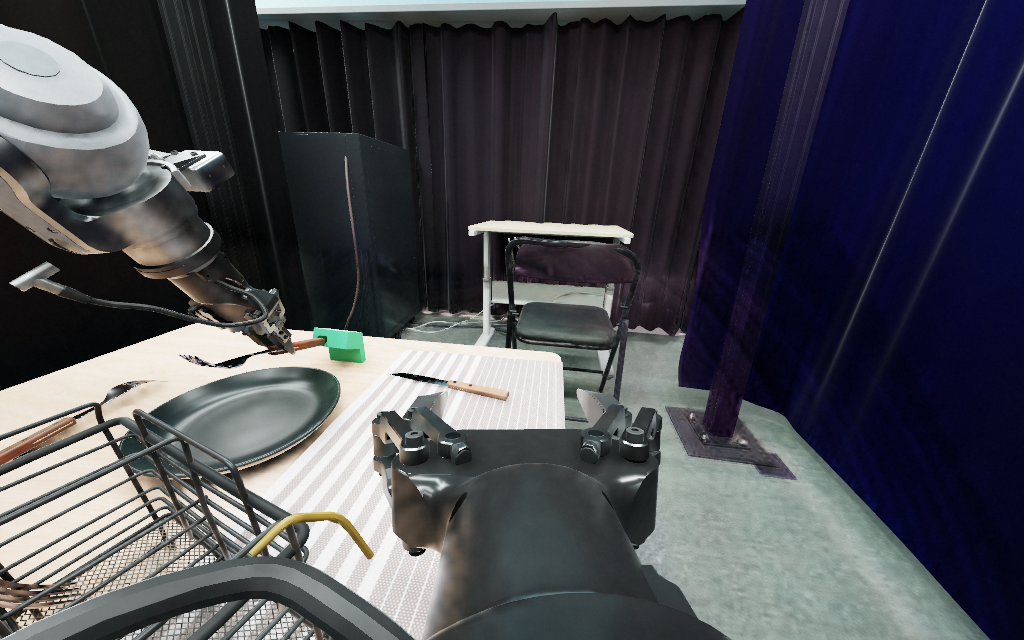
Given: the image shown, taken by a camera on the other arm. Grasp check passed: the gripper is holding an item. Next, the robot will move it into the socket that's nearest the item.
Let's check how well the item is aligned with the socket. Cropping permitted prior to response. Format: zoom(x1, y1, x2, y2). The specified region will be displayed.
zoom(240, 280, 340, 380)
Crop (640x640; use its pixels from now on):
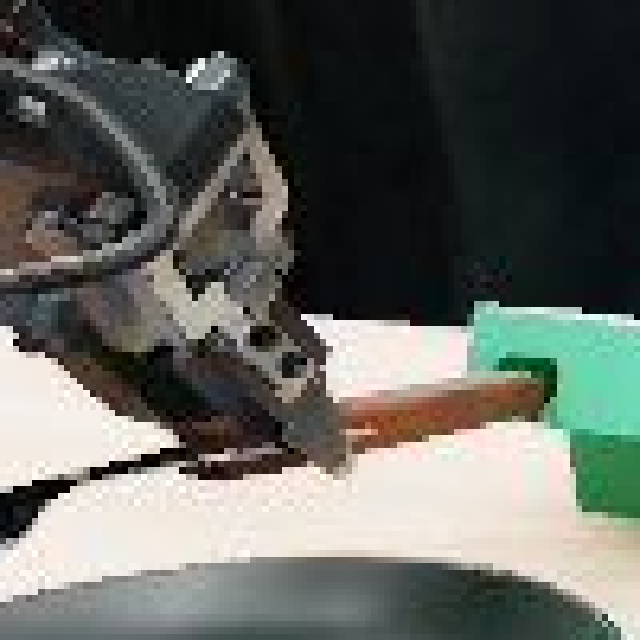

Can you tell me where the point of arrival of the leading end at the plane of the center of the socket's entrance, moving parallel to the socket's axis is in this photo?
(522, 392)

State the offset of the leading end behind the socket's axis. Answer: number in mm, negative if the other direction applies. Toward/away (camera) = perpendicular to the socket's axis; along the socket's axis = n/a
1

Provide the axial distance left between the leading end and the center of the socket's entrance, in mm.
3 mm

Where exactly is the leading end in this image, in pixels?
(515, 391)

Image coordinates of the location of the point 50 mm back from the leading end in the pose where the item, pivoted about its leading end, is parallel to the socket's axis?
(367, 389)

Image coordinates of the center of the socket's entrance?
(525, 378)

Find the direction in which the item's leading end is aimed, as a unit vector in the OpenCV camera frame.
[0.08, -0.07, 0.99]

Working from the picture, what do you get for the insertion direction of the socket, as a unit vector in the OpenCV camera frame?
[0.10, 0.07, 0.99]

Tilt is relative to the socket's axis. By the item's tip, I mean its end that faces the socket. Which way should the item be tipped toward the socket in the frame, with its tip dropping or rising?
dropping

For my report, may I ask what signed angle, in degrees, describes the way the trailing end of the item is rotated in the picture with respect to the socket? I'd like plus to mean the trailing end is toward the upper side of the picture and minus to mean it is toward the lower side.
-8°
